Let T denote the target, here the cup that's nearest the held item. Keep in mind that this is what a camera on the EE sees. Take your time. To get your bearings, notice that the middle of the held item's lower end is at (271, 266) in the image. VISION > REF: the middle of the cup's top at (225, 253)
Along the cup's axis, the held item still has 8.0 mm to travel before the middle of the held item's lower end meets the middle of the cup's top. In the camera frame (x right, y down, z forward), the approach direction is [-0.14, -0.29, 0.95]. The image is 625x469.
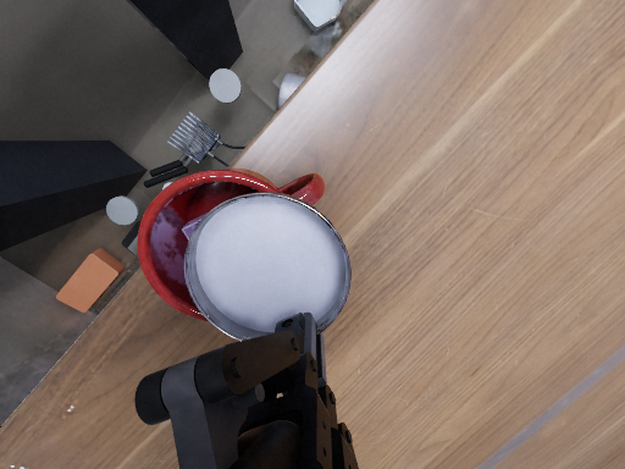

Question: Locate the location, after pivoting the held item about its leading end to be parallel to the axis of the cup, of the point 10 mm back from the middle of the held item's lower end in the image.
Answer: (271, 274)

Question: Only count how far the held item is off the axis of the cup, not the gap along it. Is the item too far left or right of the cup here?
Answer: right

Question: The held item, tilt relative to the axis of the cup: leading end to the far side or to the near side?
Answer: Near side

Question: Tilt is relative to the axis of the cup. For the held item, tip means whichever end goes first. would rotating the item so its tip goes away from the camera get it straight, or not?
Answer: yes

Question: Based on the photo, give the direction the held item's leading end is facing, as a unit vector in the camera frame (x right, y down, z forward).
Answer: [0.04, -0.30, 0.95]

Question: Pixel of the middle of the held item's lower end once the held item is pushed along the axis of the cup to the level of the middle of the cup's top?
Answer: (271, 261)

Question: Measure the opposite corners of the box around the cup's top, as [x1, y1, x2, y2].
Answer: [136, 171, 306, 323]

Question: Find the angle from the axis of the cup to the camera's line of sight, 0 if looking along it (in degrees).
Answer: 21.9

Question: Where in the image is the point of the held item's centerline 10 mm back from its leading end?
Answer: (267, 274)
